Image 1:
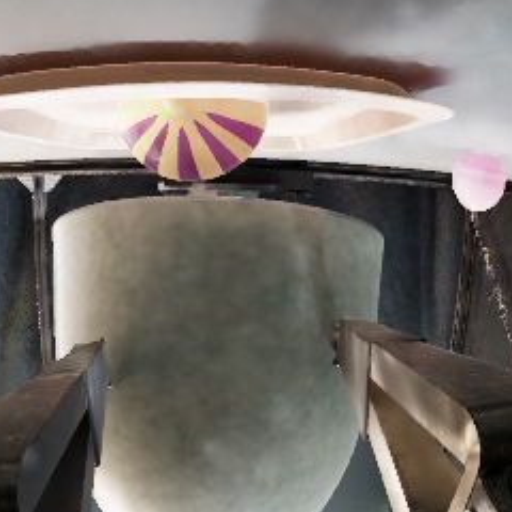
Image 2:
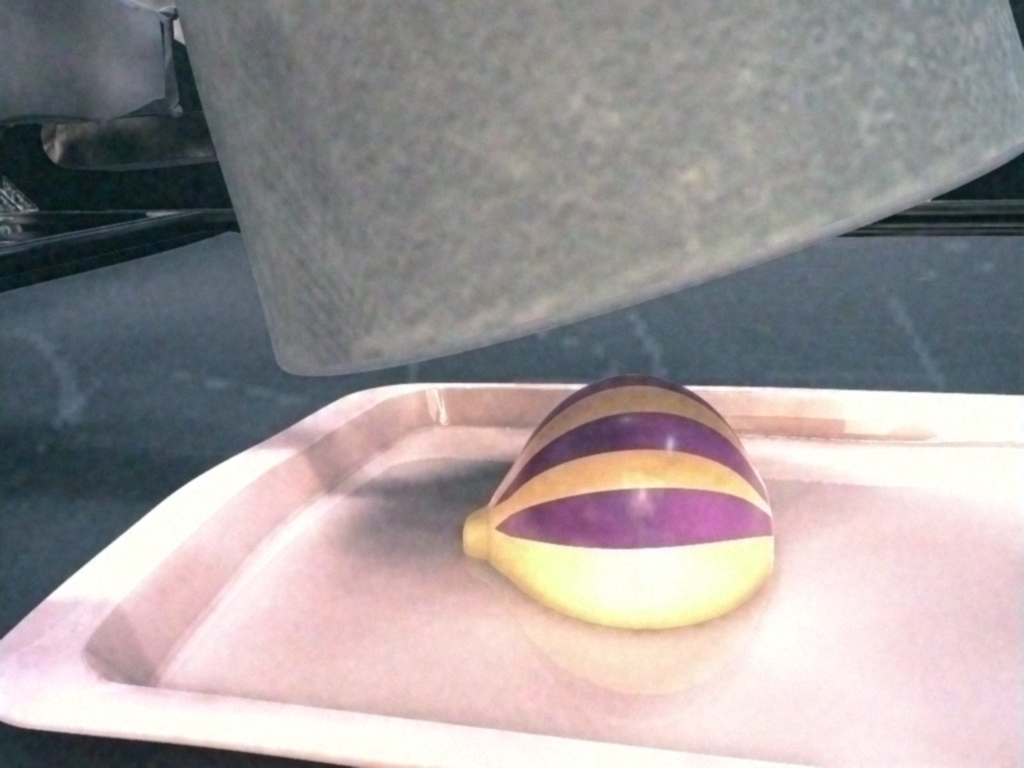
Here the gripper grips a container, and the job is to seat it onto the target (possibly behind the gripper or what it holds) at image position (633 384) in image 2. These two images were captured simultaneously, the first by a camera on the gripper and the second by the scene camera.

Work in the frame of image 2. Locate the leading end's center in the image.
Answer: (637, 244)
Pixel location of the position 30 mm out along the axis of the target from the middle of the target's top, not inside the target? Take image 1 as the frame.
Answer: (189, 257)
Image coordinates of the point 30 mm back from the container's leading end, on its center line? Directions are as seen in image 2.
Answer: (585, 66)
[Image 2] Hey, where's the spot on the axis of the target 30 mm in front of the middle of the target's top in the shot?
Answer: (634, 198)
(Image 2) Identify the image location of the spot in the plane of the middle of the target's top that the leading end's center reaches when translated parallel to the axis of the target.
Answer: (637, 368)
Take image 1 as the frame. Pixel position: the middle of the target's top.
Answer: (190, 178)
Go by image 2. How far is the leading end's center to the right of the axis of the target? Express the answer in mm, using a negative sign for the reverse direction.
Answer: 1
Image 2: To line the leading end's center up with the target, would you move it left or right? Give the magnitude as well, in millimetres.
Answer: left, 1 mm
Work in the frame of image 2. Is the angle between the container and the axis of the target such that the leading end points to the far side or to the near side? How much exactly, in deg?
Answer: near side, 1 degree
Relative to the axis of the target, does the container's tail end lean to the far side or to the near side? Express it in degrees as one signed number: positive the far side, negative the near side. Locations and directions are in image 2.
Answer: 1
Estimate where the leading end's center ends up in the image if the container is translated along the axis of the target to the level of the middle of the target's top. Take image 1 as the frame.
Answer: (219, 179)
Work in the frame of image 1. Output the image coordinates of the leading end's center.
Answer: (217, 235)
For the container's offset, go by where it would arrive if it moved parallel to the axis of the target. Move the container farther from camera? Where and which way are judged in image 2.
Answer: No
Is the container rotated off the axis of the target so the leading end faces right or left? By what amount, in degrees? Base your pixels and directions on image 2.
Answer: right, 16 degrees
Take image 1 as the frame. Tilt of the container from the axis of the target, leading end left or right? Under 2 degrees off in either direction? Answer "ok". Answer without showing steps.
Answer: ok
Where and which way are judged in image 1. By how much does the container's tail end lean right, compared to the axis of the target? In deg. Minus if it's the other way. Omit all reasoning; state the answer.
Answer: -1
